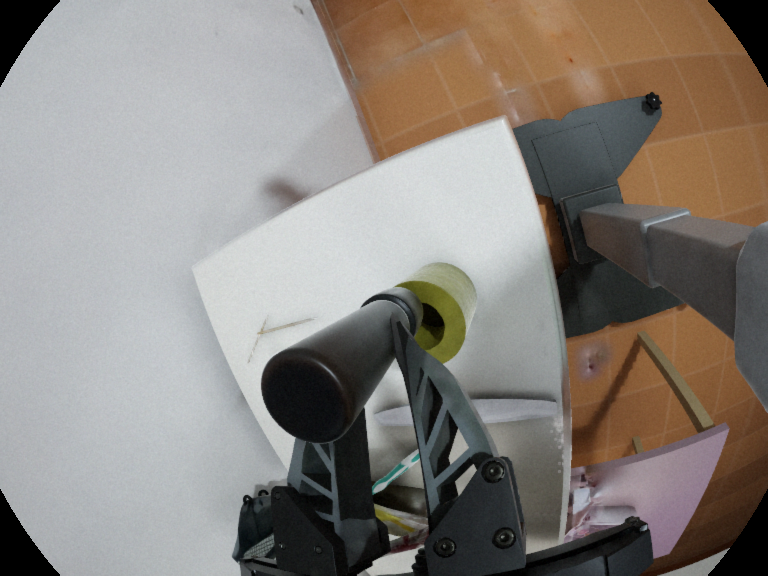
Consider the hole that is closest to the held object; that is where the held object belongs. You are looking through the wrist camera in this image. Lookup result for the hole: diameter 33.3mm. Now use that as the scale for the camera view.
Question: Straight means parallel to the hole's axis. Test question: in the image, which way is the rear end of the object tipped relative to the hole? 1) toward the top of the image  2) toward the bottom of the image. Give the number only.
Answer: 1
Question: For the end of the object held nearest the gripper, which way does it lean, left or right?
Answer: right
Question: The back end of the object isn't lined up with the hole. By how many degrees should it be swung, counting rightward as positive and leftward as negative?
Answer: -9°
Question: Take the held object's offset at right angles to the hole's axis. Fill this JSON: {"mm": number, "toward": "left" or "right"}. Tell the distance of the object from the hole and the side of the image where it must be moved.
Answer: {"mm": 11.8, "toward": "right"}
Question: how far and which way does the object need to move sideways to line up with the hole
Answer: 11.8 mm right
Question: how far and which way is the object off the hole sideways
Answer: 11.8 mm left
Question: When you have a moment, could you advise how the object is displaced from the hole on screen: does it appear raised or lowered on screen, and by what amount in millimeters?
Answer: Raised, 10.0 mm
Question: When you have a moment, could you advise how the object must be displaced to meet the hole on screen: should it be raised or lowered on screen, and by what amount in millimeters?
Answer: Lowered, 10.0 mm
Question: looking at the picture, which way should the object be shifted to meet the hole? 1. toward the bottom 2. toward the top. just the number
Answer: 1
